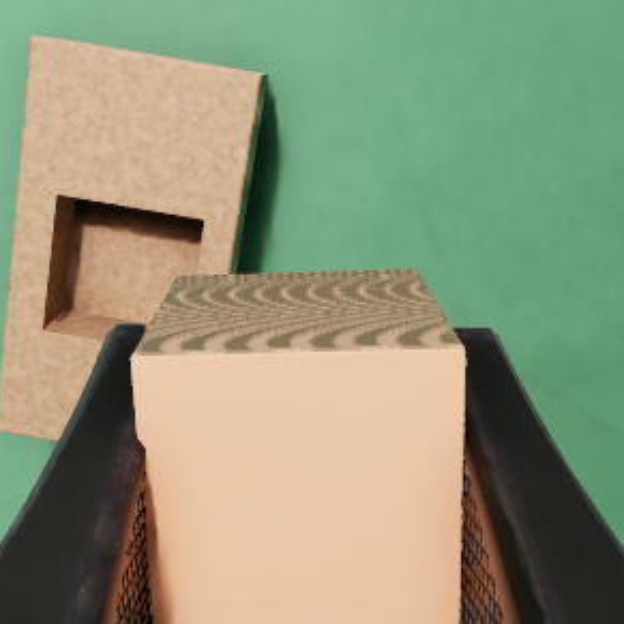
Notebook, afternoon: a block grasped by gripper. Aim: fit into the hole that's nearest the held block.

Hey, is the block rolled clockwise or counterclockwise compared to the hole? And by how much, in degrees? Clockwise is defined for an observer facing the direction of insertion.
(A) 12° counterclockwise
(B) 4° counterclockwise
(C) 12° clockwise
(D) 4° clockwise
A
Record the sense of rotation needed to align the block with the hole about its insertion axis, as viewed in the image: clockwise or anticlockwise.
clockwise
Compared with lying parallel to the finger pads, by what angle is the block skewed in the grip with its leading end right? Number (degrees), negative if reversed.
+1
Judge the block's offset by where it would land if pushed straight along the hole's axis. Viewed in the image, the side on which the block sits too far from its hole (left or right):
Right
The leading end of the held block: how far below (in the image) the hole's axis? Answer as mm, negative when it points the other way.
-8
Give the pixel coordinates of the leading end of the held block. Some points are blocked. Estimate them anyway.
x=299, y=380
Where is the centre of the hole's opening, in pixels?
x=121, y=276
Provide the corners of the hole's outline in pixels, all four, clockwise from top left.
x=56, y=194, x=204, y=219, x=184, y=354, x=42, y=330
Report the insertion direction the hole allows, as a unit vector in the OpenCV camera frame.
[0.04, -0.24, 0.97]
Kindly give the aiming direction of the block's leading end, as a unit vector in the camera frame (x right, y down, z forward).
[0.04, -0.24, 0.97]
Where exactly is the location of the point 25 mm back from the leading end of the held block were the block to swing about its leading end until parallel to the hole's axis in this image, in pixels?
x=298, y=474
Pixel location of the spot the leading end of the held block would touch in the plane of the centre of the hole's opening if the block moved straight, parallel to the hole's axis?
x=300, y=244
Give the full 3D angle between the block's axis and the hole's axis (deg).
1°
